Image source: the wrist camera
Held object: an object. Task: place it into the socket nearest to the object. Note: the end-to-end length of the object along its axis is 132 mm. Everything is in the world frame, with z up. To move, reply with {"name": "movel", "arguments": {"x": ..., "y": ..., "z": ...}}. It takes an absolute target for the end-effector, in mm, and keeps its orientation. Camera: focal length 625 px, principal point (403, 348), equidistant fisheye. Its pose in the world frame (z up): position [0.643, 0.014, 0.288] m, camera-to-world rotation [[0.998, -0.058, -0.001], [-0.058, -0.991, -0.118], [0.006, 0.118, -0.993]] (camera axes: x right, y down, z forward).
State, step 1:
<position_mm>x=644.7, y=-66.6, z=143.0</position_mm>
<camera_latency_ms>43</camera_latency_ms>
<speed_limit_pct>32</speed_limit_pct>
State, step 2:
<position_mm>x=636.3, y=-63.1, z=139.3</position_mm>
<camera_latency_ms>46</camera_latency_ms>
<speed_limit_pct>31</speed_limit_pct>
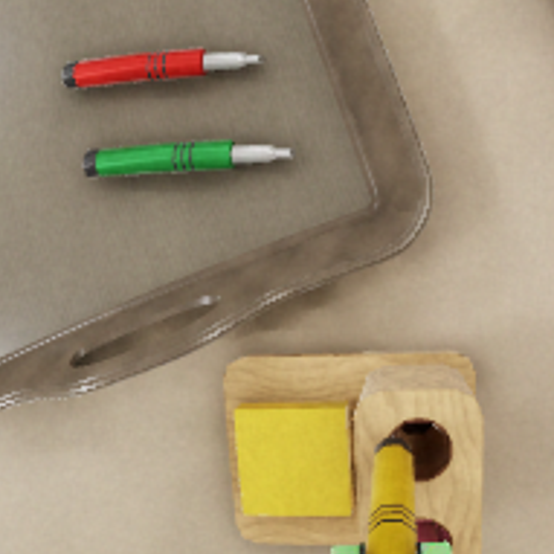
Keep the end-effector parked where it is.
{"name": "movel", "arguments": {"x": 636.3, "y": -63.1, "z": 139.3}}
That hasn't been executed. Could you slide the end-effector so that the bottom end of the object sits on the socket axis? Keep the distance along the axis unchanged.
{"name": "movel", "arguments": {"x": 645.4, "y": -63.7, "z": 139.3}}
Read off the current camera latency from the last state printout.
46 ms
